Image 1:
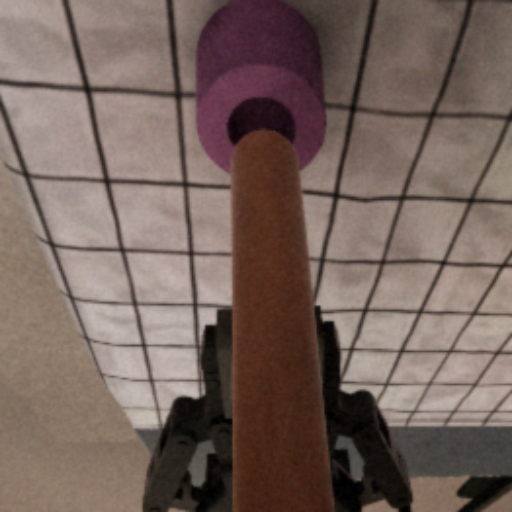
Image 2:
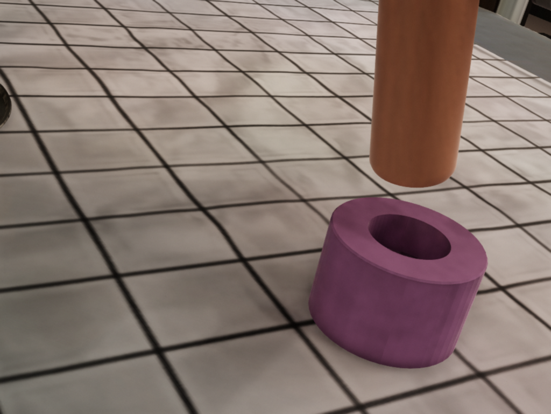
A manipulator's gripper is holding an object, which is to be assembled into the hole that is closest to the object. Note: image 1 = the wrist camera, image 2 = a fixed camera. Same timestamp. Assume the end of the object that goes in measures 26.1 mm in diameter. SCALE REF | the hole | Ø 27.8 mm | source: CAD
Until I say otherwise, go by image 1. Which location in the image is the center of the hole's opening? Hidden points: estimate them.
(261, 130)
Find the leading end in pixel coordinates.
(264, 164)
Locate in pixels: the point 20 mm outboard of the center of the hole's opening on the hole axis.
(263, 170)
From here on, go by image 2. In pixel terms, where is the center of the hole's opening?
(409, 236)
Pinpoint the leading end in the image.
(411, 166)
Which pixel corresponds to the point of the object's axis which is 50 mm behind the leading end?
(428, 7)
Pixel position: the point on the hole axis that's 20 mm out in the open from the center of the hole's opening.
(427, 181)
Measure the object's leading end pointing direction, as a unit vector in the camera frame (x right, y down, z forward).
[0.02, 0.81, 0.59]
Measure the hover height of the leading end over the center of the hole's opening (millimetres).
26 mm
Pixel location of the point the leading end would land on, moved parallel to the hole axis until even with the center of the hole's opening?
(388, 238)
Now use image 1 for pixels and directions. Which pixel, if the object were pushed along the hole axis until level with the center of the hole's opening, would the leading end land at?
(262, 109)
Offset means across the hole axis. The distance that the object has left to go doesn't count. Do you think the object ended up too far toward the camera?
Yes
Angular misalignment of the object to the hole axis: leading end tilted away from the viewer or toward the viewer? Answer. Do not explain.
Away
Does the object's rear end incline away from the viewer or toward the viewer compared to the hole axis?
Toward
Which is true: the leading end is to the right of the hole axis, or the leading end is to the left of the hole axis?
Right
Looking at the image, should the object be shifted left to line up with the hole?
Yes
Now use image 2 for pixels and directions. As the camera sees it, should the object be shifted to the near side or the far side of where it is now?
the far side
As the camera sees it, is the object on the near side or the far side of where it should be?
the near side
